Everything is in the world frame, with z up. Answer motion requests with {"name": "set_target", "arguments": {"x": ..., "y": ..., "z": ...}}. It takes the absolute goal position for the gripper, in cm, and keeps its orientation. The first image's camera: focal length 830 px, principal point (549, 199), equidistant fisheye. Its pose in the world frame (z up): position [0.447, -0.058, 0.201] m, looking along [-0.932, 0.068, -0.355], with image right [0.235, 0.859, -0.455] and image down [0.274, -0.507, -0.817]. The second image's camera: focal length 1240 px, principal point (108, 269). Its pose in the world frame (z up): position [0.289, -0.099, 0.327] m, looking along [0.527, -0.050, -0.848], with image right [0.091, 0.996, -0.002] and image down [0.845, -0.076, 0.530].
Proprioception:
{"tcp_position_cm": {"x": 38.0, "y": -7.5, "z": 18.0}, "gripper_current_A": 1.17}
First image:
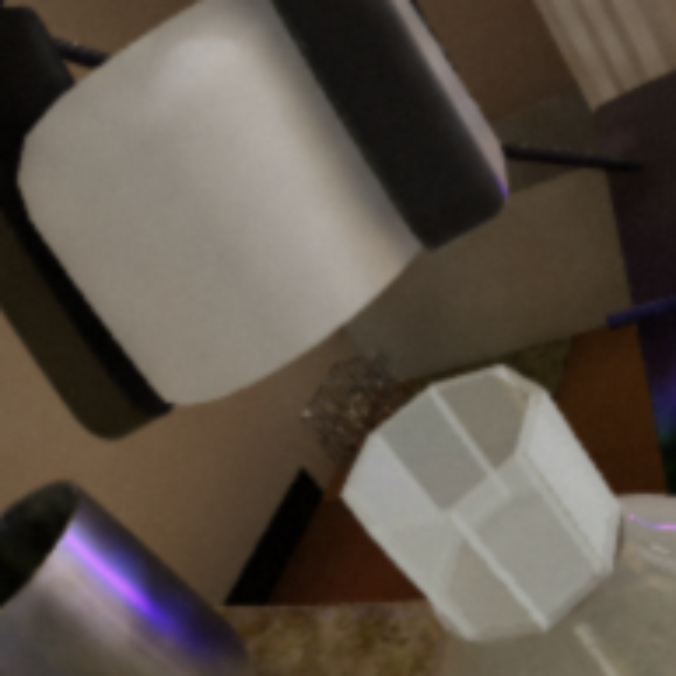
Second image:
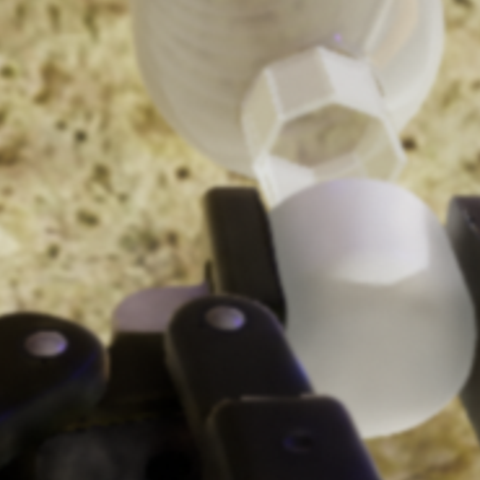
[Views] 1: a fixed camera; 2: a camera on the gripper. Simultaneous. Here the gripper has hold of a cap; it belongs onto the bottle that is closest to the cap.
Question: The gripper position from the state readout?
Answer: {"x": 38.0, "y": -7.5, "z": 18.0}
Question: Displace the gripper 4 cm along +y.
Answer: {"name": "set_target", "arguments": {"x": 38.0, "y": -3.5, "z": 18.0}}
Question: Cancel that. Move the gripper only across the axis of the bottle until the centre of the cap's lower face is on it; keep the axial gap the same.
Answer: {"name": "set_target", "arguments": {"x": 37.5, "y": -7.4, "z": 18.0}}
